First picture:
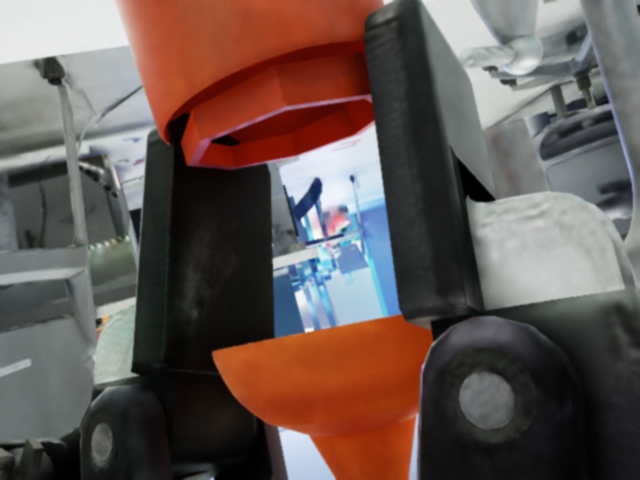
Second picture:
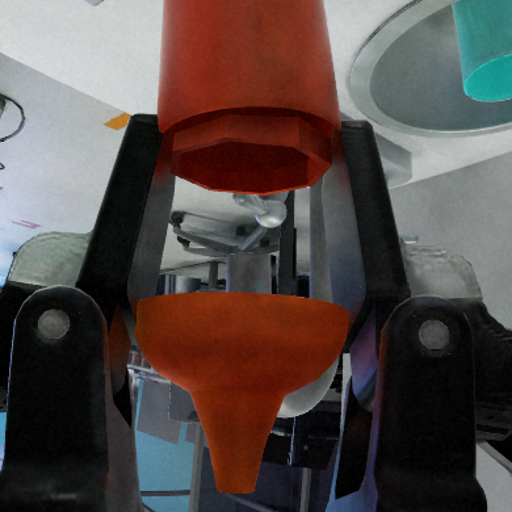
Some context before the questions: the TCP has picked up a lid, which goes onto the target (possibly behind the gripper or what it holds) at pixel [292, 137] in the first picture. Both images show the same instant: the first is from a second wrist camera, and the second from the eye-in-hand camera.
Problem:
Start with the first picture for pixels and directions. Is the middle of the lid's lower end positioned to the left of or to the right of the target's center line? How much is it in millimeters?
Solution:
left, 0.1 mm
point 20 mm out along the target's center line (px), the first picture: x=330, y=277
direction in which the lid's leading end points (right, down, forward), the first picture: [-0.16, -0.97, 0.16]
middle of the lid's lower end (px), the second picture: x=241, y=318
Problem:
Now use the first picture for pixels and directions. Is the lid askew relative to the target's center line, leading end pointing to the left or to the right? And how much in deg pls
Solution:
right, 6 deg
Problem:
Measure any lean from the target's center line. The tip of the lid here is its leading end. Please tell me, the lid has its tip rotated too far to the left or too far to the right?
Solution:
Too far to the right.
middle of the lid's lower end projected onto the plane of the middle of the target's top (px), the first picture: x=291, y=137
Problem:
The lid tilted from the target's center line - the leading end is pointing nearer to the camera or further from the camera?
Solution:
further
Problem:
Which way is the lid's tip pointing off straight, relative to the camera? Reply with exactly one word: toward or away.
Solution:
away
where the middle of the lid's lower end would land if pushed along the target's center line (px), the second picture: x=248, y=170
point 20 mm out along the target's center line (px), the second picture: x=243, y=280
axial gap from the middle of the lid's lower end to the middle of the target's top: 26.4 mm
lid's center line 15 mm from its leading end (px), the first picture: x=361, y=437
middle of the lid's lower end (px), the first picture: x=342, y=323
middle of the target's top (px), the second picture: x=248, y=170
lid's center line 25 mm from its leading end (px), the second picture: x=228, y=466
